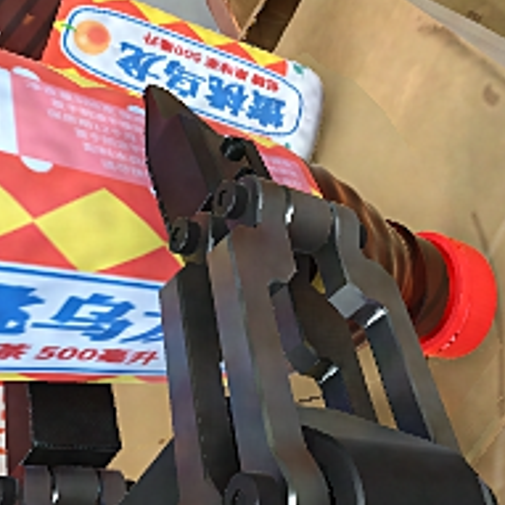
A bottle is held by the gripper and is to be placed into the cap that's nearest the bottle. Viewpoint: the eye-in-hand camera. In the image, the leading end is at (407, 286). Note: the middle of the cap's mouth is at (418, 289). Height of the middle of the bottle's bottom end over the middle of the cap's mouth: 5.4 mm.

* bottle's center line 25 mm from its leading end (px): (356, 277)
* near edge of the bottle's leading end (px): (448, 297)
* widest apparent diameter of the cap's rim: 106 px
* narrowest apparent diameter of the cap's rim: 70 px
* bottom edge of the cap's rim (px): (407, 342)
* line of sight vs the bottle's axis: 39°
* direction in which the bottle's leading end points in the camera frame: [0.74, 0.29, 0.60]
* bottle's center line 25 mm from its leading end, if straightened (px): (348, 270)
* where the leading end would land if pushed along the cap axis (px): (419, 289)
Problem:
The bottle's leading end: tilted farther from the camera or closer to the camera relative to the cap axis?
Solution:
farther
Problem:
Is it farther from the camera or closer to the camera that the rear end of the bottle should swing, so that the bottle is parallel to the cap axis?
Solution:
farther
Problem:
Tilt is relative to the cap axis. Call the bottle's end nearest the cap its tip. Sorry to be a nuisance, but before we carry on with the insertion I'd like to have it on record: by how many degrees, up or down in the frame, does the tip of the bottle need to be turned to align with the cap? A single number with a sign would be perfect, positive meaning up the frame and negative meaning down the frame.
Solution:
-3°
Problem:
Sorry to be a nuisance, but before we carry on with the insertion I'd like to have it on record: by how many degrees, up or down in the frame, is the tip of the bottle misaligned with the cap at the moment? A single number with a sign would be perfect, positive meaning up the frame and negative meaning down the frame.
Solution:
+3°
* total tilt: 10°
